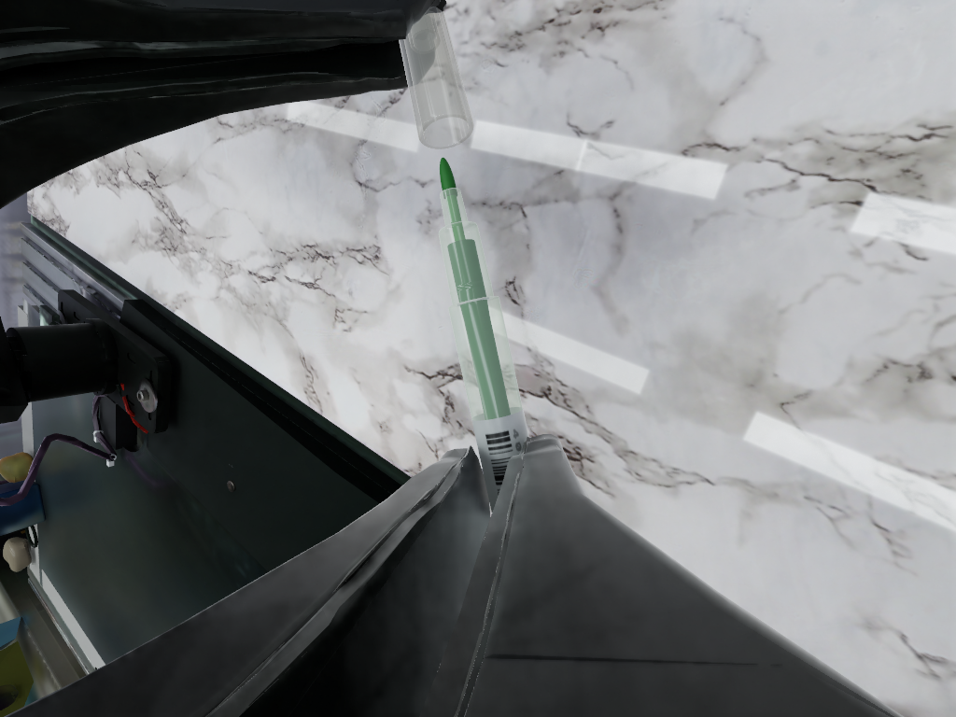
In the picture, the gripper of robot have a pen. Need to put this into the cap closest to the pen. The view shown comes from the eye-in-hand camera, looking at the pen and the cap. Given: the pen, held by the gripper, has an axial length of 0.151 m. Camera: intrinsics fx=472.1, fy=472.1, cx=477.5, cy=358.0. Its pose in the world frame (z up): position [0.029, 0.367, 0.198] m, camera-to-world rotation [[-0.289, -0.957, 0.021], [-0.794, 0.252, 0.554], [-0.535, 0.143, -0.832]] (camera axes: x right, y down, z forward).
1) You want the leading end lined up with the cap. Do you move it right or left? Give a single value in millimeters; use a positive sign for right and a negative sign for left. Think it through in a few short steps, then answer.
Leading end at [442, 157], cap at [446, 132]
Gap along the axis ≈ 4.6 mm
Pushed straight in, it lands at [437, 134]
Its miss has a component of 9.6 px left
Scale that way ≈ 5.42 px/mm
Offset = 9.6 / 5.42 = 1.8 mm
=> 1.8
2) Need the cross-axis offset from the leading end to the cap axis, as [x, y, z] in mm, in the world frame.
[-0.1, -1.5, -1.0]
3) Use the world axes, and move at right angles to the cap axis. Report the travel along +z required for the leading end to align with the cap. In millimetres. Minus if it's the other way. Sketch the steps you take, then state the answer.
Move right ≈ 1.8 mm, along [-0.06, -0.85, -0.52]
Move to the far side ≈ 0.1 mm, along [-0.10, 0.53, -0.84]
z: 1.8 × -0.52 + 0.1 × -0.84 = -1.0 mm
=> -1.0
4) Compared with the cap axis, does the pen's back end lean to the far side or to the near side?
Far side
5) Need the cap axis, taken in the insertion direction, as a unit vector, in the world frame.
[0.99, 0.00, -0.11]
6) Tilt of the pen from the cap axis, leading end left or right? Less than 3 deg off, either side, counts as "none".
none
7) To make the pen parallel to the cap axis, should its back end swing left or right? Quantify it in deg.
1 deg right
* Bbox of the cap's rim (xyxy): [423, 117, 468, 146]
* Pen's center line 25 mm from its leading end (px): [471, 291]
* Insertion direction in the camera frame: [-0.23, -0.97, 0.12]
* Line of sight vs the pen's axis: 69 deg
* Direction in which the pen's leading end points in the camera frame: [-0.21, -0.98, -0.04]
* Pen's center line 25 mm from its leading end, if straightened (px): [473, 286]
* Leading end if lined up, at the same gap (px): [451, 155]
